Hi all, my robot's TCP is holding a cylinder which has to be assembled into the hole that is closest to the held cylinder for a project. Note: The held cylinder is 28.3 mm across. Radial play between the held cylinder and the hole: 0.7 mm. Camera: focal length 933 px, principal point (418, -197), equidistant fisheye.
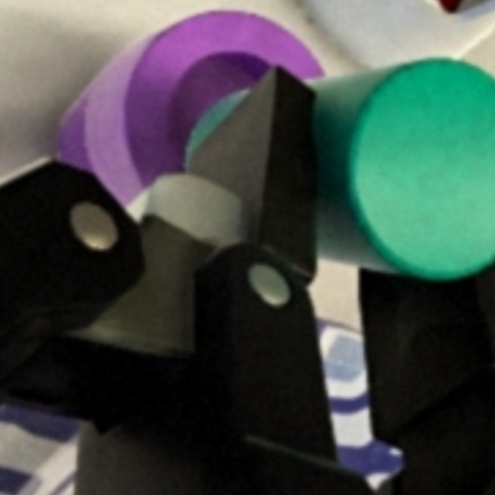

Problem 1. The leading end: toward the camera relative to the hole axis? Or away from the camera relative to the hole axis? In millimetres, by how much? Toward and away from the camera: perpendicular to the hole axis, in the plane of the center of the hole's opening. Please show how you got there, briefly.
Leading end at (259, 166), hole at (236, 122)
Gap along the axis ≈ 21.4 mm
Pushed straight in, it lands at (218, 167)
Its miss has a component of 22.5 px toward the camera
Scale that way ≈ 4.65 px/mm
Offset = 22.5 / 4.65 = 4.8 mm
Answer: Toward, 4.8 mm

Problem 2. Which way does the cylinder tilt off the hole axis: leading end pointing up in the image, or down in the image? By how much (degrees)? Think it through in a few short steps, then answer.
Leading end at (259, 166)
50 mm back along its center line: (405, 169)
If it were straight, that would be at (403, 160)
The difference has a component of 9.3 px down in the image
At about 7.38 px/mm, that's 9.3 / 7.38 = 1.3 mm
Its back end leans asin(1.3 / 50) = 1° that way, so its leading end points up in the image
Answer: Up, 1°

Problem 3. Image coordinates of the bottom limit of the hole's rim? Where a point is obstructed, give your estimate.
(244, 194)

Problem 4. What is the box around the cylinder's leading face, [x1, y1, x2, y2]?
[183, 89, 329, 244]

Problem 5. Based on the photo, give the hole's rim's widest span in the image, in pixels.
145 px

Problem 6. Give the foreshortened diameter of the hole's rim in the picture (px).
134 px

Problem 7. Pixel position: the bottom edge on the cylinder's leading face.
(267, 243)

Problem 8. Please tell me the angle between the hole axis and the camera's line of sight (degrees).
21°

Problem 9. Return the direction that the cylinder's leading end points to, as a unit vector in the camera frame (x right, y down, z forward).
[-0.53, 0.33, 0.78]
